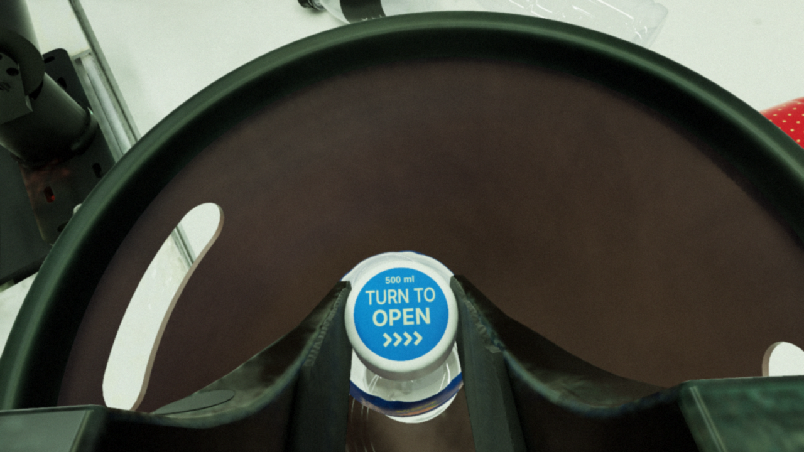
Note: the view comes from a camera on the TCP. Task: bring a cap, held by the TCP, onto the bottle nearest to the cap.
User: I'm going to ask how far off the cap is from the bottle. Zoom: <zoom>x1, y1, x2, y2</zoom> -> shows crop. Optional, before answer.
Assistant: <zoom>290, 192, 550, 452</zoom>
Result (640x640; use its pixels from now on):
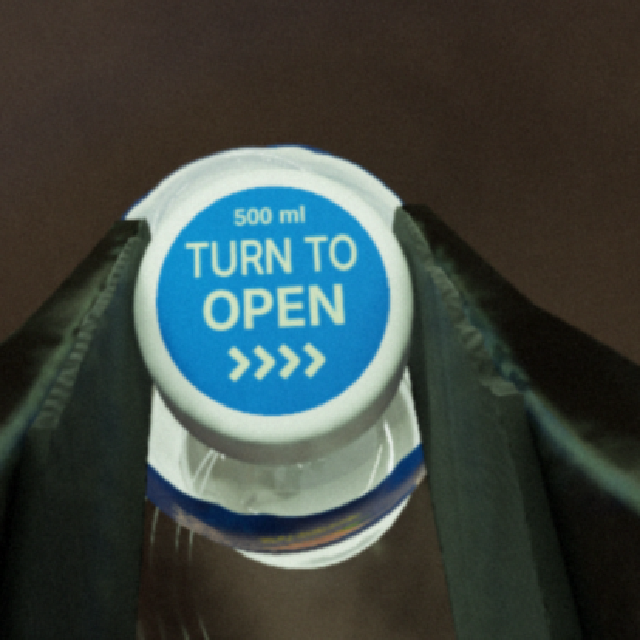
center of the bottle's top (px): (248, 243)
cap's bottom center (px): (277, 328)
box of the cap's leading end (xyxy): [146, 202, 410, 466]
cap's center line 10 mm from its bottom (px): (274, 307)
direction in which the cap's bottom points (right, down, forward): [0.04, 0.42, 0.91]
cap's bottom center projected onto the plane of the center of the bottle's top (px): (278, 331)
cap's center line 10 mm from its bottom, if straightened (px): (272, 308)

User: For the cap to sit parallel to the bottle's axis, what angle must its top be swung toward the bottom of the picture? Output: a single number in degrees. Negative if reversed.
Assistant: 0.5

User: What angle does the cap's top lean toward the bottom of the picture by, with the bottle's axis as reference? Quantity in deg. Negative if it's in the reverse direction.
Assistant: -0.5

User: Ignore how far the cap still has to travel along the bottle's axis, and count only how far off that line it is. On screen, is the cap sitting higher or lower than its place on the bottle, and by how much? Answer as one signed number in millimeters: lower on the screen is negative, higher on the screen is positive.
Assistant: -10.8 mm

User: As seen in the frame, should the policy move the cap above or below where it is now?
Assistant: Above
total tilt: 1.3°
